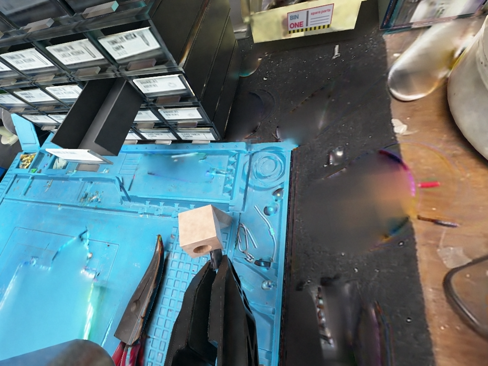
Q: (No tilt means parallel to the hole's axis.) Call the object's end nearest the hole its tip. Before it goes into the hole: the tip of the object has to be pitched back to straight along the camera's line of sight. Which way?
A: Away from the lens

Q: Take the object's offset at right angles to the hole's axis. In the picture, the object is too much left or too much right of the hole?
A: Too much right
